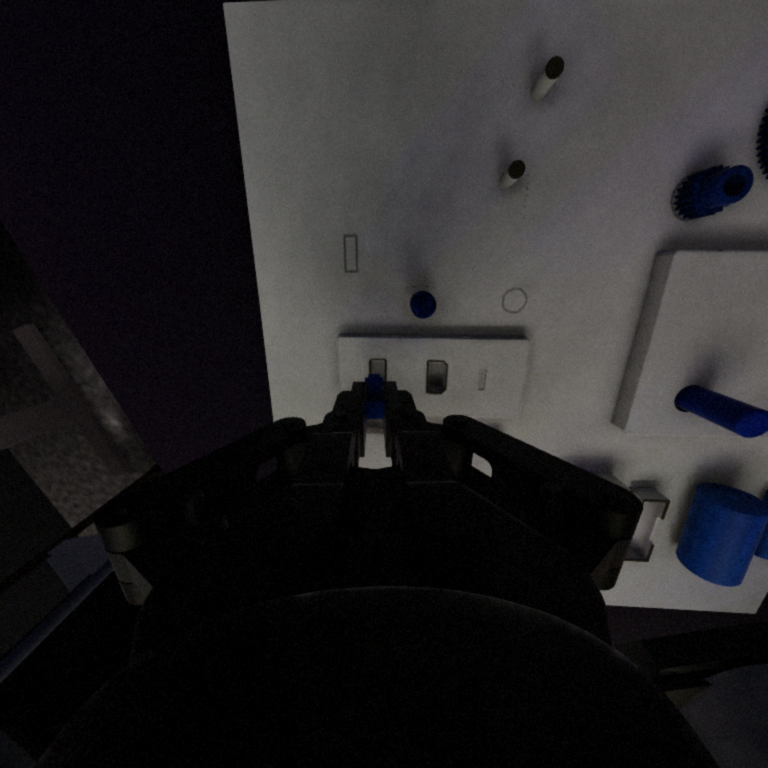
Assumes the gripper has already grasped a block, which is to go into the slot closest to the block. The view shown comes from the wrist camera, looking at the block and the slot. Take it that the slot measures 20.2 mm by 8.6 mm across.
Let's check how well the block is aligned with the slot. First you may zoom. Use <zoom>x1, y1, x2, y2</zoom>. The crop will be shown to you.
<zoom>330, 320, 430, 420</zoom>
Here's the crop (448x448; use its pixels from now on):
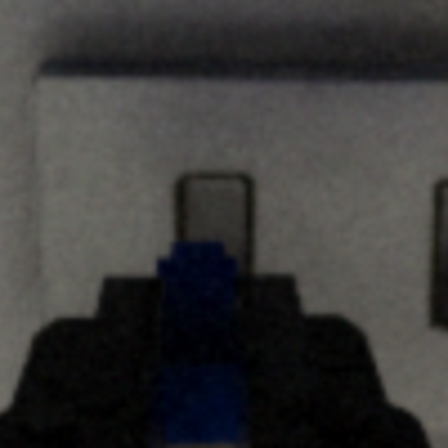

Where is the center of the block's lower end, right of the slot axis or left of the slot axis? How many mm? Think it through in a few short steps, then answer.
Leading end at (202,306), slot at (215,250)
Gap along the axis ≈ 23.8 mm
Pushed straight in, it lands at (216,251)
Its miss has a component of 1.1 px right
Scale that way ≈ 7.07 px/mm
Offset = 1.1 / 7.07 = 0.2 mm
=> 0.2 mm right

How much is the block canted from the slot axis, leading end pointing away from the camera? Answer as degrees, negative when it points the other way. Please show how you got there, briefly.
If it were straight, the block would be seen about 20° from end-on
It's seen about 24° from end-on
Its tail end leans 24 - 20 = 4° away from the camera, so its leading end points towards the camera
=> -4

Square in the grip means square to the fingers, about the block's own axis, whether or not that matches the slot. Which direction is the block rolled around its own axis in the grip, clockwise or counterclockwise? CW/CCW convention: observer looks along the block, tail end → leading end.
Counterclockwise

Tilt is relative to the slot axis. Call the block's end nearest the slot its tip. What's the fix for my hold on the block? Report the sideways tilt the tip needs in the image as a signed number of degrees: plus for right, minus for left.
6°

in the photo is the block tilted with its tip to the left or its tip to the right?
left

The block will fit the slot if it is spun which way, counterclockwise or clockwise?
clockwise
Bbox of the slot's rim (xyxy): [183, 180, 245, 318]
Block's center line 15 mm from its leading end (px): (204,359)
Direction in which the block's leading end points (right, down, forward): [-0.04, -0.39, 0.92]
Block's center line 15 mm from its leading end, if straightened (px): (191,350)
